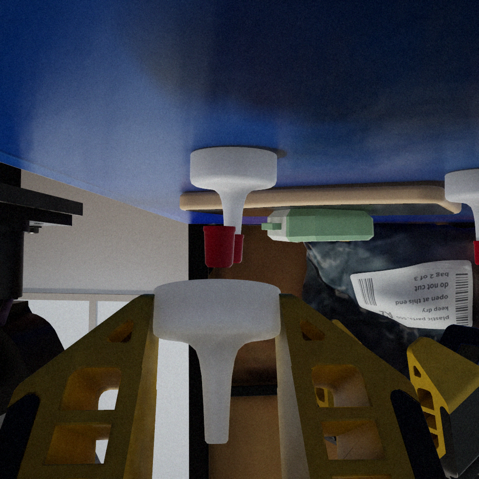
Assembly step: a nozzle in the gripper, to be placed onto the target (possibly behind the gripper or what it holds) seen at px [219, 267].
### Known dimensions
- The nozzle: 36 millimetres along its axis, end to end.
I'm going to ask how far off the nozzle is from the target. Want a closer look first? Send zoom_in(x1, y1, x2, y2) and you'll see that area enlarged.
zoom_in(80, 200, 300, 420)
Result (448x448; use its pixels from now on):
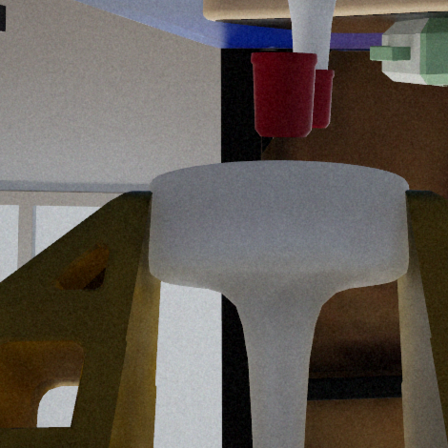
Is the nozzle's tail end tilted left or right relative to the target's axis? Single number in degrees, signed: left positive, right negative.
-1
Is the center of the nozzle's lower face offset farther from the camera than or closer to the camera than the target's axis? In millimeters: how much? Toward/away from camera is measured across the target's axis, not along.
Can't tell exactly from this view: somewhere between 16.0 mm closer and 3.0 mm farther. A closer look or another angle would help.
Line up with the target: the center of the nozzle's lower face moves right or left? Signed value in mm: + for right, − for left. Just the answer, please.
0.4
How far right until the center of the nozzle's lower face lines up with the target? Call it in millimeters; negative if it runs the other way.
0.4
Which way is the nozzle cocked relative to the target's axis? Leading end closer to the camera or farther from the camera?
farther
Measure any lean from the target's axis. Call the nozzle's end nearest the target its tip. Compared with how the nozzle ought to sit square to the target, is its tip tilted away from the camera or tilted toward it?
Away from the camera
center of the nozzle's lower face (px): (279, 186)
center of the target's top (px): (283, 136)
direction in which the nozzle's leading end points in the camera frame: [-0.01, -0.96, 0.28]
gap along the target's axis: 6.2 mm
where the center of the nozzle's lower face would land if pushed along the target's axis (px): (280, 137)
